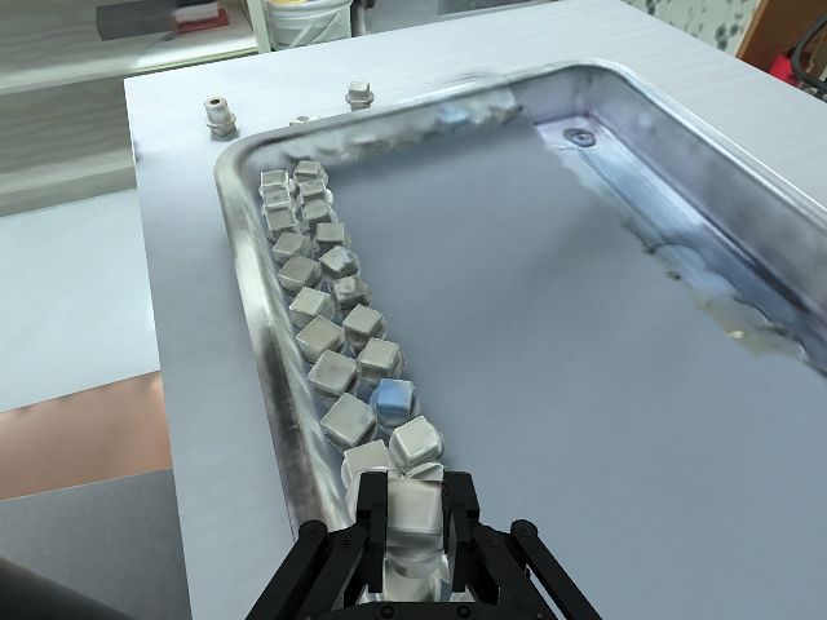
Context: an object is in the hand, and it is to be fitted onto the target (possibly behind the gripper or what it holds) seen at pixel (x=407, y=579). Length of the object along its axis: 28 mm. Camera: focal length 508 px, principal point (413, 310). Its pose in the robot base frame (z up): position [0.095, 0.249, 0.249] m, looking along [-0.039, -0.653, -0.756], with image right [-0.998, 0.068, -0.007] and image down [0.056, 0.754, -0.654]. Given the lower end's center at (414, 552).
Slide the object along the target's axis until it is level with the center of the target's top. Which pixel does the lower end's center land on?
(415, 573)
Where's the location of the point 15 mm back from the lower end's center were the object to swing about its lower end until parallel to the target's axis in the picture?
(414, 539)
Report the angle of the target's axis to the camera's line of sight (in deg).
13
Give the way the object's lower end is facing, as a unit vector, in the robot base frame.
[0.01, 0.26, -0.97]
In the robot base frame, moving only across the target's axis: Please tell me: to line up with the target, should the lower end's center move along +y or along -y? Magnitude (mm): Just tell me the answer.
2 mm +y
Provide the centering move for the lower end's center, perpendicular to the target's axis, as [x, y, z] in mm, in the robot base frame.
[2.9, 1.8, 0.0]
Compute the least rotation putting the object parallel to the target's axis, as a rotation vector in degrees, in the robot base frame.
[-15, 1, 0]
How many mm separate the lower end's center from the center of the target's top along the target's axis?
Unclear when looking along the axis: roughly 17 to 41 mm. A side view would settle it.
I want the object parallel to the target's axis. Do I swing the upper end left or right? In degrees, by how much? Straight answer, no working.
0°
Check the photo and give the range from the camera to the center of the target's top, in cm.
22.4 cm
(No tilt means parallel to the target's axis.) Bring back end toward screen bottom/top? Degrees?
Toward screen bottom, 15°
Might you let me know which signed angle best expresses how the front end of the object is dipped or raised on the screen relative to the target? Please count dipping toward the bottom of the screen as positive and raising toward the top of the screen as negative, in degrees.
+15°
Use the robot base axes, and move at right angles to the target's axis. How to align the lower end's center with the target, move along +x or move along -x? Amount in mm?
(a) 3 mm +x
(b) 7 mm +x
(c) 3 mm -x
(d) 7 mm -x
a
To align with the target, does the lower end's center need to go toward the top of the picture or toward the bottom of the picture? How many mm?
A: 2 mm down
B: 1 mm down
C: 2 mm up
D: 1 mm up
A
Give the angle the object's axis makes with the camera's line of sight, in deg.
30
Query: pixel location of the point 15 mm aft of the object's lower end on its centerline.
(414, 527)
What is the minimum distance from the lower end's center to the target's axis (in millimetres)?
3
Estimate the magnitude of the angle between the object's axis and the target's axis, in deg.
15
